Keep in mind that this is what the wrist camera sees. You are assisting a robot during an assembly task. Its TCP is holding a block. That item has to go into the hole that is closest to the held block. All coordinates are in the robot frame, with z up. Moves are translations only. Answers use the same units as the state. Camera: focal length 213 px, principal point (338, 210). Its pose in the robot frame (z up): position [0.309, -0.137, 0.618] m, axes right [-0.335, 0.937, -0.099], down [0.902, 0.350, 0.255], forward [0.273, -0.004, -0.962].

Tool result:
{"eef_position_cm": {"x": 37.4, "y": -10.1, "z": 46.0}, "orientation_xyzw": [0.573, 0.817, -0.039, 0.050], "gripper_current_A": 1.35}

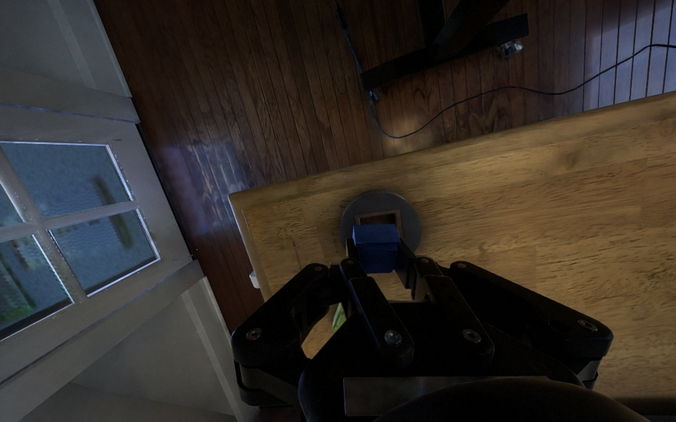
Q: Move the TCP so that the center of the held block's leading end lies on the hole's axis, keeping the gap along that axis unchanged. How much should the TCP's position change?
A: {"x": -0.1, "y": 0.8, "z": 0.0}

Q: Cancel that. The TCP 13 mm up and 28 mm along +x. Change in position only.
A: {"x": 2.8, "y": 0.0, "z": 1.3}
